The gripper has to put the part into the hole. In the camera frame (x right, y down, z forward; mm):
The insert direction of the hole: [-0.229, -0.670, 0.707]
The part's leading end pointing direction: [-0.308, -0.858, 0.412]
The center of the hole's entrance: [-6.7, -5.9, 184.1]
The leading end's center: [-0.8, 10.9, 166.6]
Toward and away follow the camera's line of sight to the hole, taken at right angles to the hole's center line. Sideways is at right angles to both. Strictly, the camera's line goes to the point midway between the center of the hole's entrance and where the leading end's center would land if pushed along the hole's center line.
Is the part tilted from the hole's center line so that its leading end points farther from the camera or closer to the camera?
closer

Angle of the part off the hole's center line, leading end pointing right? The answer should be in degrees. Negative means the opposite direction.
-2

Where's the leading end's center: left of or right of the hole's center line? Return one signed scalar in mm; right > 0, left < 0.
0.2

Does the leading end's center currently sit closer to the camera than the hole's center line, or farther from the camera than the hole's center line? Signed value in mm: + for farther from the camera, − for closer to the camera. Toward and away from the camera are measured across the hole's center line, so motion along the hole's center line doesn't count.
0.2
